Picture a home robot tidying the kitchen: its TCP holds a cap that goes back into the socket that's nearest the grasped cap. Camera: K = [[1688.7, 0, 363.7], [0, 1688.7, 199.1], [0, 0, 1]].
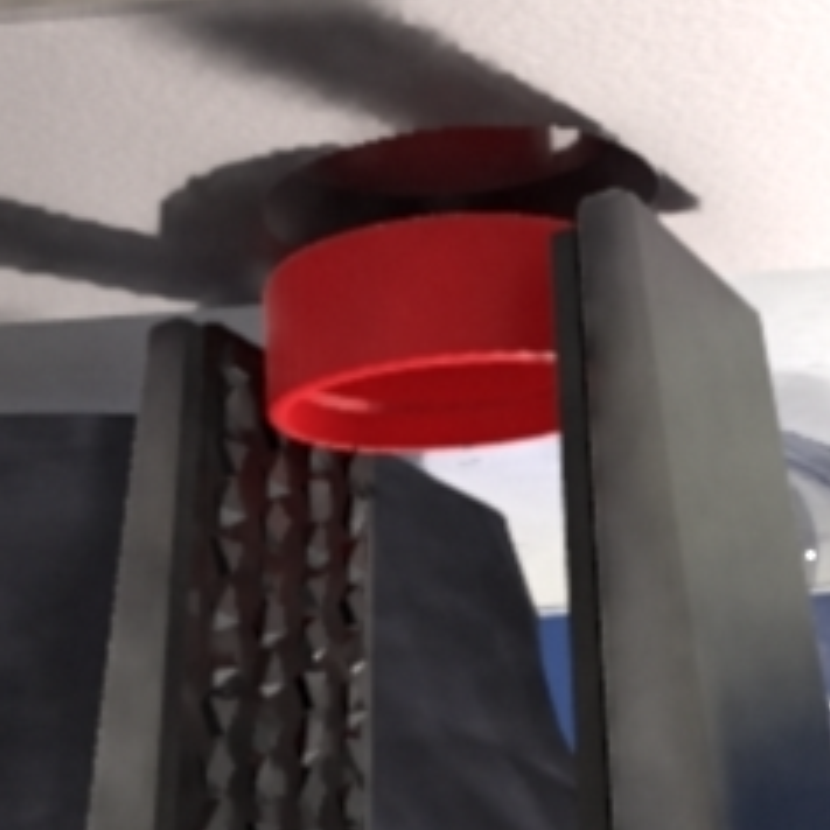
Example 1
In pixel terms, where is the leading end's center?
(446, 274)
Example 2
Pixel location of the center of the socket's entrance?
(459, 204)
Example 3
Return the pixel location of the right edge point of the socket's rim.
(658, 188)
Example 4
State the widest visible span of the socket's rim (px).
398 px
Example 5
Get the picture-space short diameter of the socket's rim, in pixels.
141 px
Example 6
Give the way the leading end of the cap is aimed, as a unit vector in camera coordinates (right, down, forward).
[-0.06, -0.93, 0.36]
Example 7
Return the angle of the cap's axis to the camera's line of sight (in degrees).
71 deg
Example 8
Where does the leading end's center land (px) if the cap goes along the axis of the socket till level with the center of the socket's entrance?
(443, 241)
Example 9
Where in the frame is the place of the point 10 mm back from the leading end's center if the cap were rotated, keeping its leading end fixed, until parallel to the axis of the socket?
(455, 391)
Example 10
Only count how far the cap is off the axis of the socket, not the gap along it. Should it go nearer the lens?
Yes
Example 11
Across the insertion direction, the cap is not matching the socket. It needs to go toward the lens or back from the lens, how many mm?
Toward the lens, 8.4 mm.
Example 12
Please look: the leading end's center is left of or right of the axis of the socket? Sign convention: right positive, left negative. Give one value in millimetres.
-1.5
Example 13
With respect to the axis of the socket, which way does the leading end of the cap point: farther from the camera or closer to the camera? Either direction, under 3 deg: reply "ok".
ok
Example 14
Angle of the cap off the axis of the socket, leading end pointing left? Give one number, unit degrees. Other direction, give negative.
0
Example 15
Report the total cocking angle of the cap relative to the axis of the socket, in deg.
0 deg
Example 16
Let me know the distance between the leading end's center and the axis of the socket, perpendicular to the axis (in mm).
8.6 mm
